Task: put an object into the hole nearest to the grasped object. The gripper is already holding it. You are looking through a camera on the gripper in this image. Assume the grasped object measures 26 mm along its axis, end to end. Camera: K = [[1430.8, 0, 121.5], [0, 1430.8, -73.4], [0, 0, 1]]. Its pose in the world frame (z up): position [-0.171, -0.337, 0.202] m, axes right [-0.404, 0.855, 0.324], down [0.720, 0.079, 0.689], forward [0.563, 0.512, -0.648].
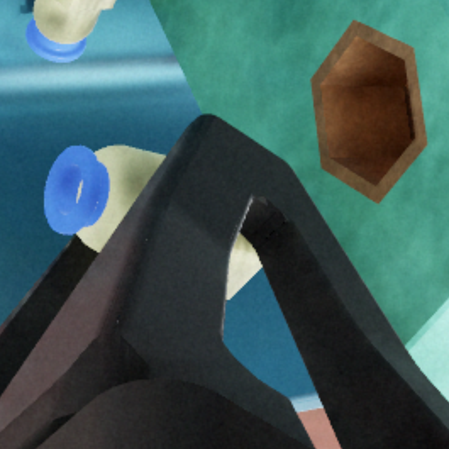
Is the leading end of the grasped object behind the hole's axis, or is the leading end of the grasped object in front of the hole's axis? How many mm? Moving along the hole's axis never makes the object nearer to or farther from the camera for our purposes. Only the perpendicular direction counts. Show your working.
Leading end at (234, 226), hole at (365, 110)
Gap along the axis ≈ 19.5 mm
Pushed straight in, it lands at (352, 222)
Its miss has a component of 17.8 px away from the viewer
Scale that way ≈ 4.87 px/mm
Offset = 17.8 / 4.87 = 3.7 mm
Answer: 3.7 mm behind
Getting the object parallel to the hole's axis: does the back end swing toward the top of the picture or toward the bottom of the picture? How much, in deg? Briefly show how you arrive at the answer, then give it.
Leading end at (234, 226)
20 mm back along its center line: (107, 197)
If it were straight, that would be at (100, 230)
The difference has a component of 33.5 px toward the top of the picture
At about 8.41 px/mm, that's 33.5 / 8.41 = 4.0 mm
Its back end leans asin(4.0 / 20) = 12° that way, so its leading end points toward the bottom of the picture
Answer: 12 deg down
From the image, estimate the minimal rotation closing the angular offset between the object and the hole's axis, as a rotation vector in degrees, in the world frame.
[-7, 0, 9]
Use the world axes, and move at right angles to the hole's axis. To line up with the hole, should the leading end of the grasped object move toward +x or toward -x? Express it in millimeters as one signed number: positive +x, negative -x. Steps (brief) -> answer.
Move toward the bottom of the picture ≈ -14.9 mm, along [0.61, 0.00, 0.79]
Move away from the viewer ≈ -3.7 mm, along [0.79, 0.00, -0.61]
x: -14.9 × 0.61 + -3.7 × 0.79 = -12.0 mm
Answer: -12.0
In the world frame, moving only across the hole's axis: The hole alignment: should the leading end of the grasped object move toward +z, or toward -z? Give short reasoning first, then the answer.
Move toward the bottom of the picture ≈ -14.9 mm, along [0.61, 0.00, 0.79]
Move away from the viewer ≈ -3.7 mm, along [0.79, 0.00, -0.61]
z: -14.9 × 0.79 + -3.7 × -0.61 = -9.5 mm
Answer: -z
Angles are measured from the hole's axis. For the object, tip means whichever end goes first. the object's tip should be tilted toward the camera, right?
yes
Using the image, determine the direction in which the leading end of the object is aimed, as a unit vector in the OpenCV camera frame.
[0.81, 0.28, 0.51]
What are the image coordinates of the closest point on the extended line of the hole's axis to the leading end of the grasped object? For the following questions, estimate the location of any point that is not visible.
(249, 108)
